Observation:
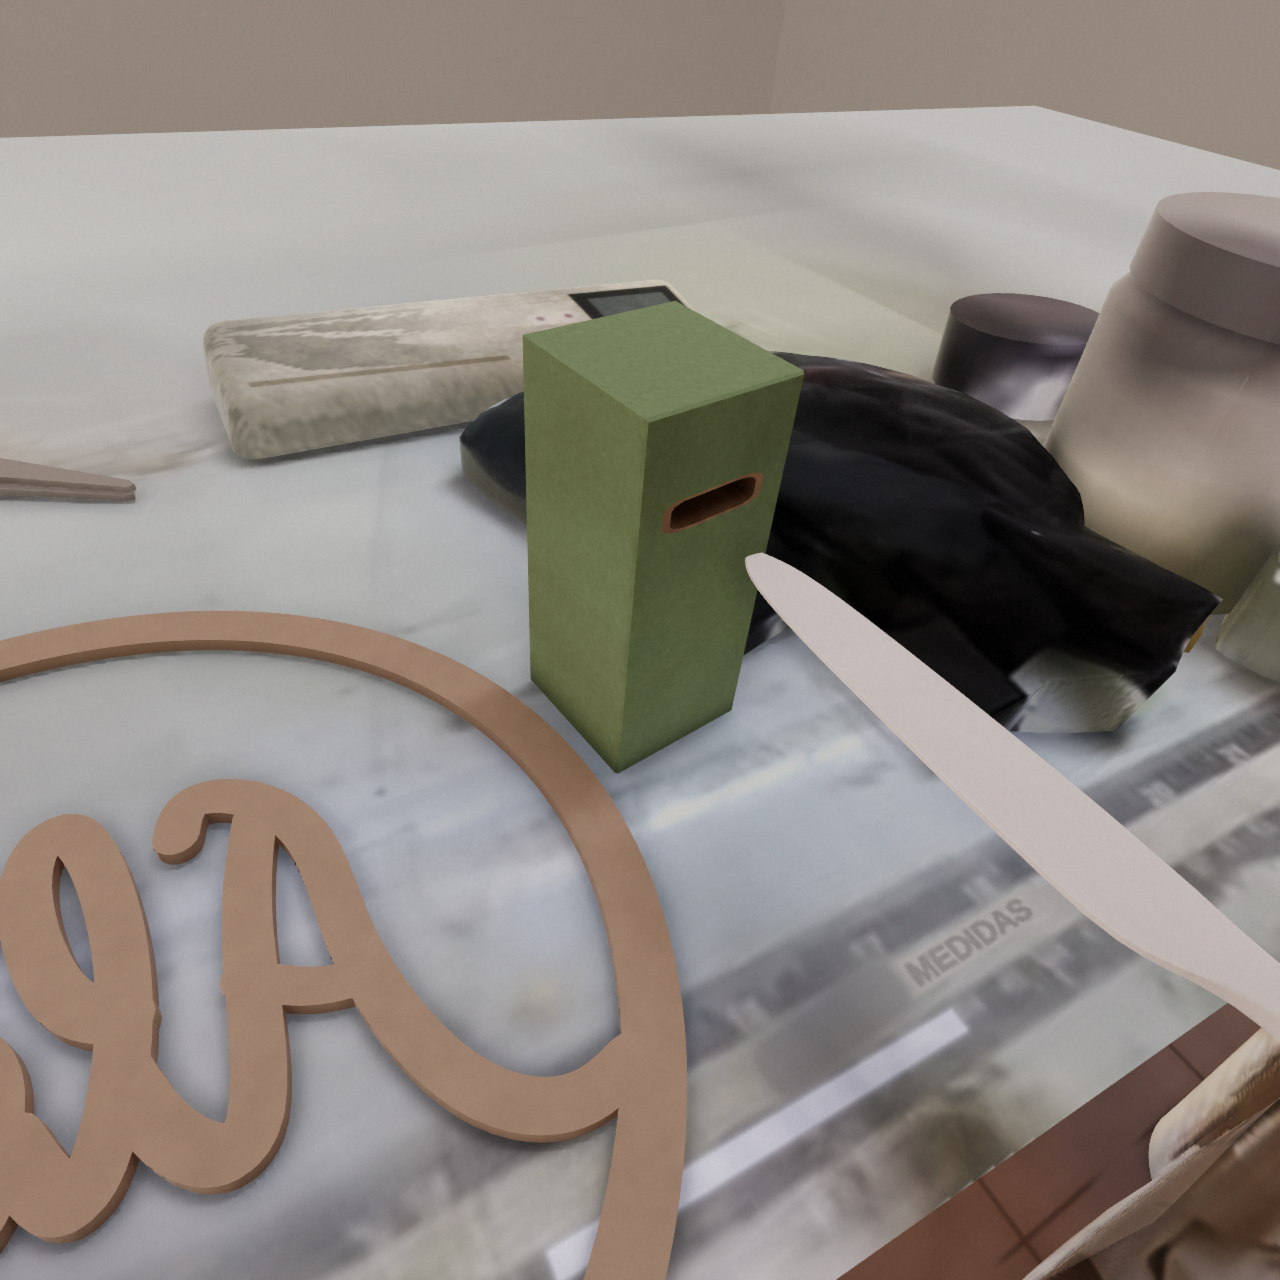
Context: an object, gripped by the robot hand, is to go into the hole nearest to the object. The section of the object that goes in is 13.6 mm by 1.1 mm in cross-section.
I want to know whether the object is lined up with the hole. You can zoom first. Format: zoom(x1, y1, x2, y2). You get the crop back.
zoom(530, 280, 1070, 820)
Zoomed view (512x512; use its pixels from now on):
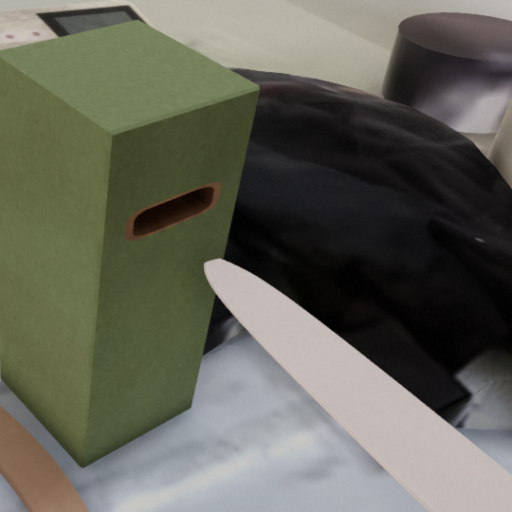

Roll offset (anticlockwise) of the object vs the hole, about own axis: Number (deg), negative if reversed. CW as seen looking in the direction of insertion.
-12

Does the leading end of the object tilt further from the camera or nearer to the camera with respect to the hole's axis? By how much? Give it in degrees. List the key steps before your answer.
Leading end at (212, 262)
30 mm back along its center line: (349, 384)
If it were straight, that would be at (355, 369)
The difference has a component of 6.1 px further from the camera
At about 2.31 px/mm, that's 6.1 / 2.31 = 2.6 mm
Its back end leans asin(2.6 / 30) = 5° that way, so its leading end points nearer to the camera
Answer: 5° nearer

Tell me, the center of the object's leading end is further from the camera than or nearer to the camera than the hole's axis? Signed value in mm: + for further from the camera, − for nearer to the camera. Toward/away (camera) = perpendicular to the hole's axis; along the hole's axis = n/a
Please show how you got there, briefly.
Leading end at (212, 262), hole at (174, 211)
Gap along the axis ≈ 10.1 mm
Pushed straight in, it lands at (171, 231)
Its miss has a component of 10.0 px further from the camera
Scale that way ≈ 3.41 px/mm
Offset = 10.0 / 3.41 = 2.9 mm
Answer: 2.9

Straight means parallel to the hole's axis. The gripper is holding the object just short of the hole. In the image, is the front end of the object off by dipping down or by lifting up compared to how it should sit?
up

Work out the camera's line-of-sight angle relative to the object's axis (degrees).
64

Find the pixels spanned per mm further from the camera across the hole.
3.5

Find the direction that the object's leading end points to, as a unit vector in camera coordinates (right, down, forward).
[-0.61, -0.64, 0.47]

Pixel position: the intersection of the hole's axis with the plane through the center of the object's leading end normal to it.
(216, 241)
